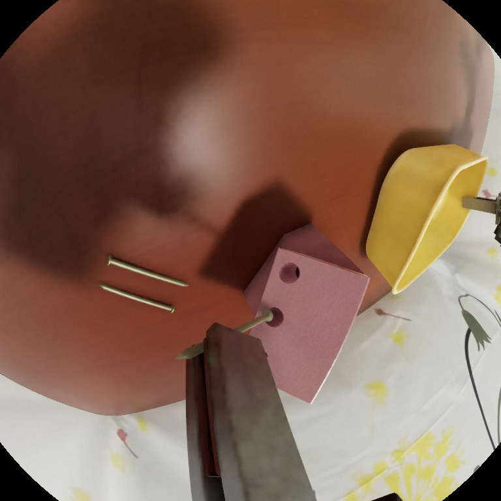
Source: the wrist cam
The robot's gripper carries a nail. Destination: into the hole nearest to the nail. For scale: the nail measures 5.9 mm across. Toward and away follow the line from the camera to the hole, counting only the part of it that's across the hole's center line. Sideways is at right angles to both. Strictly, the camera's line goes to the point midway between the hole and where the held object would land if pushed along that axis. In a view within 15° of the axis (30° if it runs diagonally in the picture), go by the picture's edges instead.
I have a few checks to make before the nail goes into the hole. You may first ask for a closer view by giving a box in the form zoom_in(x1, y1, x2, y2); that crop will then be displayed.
zoom_in(200, 260, 300, 360)
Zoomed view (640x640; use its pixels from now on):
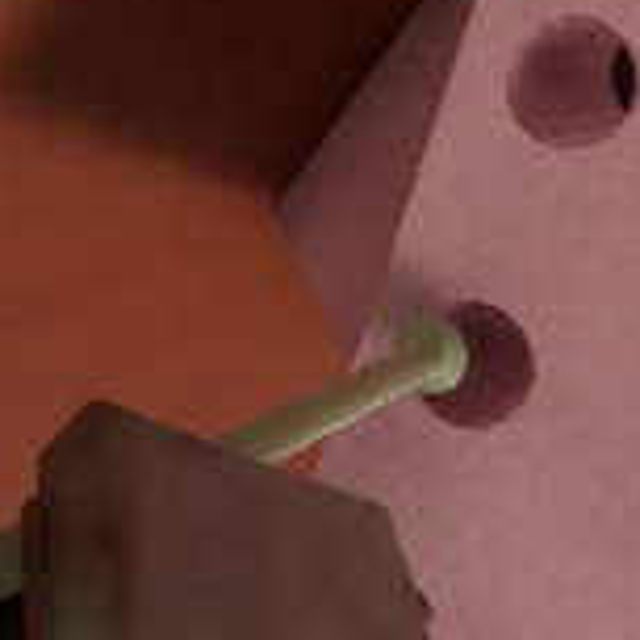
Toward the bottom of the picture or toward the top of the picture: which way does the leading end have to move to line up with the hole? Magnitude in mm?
2 mm down
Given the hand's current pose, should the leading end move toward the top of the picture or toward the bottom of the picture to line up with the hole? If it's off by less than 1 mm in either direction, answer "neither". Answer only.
down
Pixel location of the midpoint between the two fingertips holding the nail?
[147, 559]
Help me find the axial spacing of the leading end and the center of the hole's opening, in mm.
1
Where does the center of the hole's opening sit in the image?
[470, 365]
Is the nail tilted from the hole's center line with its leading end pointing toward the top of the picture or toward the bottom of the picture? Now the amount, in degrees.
0.9 degrees up
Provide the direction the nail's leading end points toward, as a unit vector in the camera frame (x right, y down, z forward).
[0.46, 0.06, 0.88]
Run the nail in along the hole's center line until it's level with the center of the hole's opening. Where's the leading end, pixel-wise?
[436, 350]
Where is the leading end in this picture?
[432, 352]
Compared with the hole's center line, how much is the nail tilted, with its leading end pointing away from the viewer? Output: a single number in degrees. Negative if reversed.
-0.7
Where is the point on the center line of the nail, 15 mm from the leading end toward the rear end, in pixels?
[342, 399]
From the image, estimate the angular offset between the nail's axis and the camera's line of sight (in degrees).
26.4
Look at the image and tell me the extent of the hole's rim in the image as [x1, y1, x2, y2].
[409, 300, 534, 428]
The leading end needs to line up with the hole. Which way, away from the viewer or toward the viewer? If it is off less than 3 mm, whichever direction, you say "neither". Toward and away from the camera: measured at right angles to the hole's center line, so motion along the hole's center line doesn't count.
neither
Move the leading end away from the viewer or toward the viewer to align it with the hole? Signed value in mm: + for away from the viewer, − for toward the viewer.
-2
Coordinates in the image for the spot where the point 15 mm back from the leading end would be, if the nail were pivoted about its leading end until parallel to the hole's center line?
[342, 395]
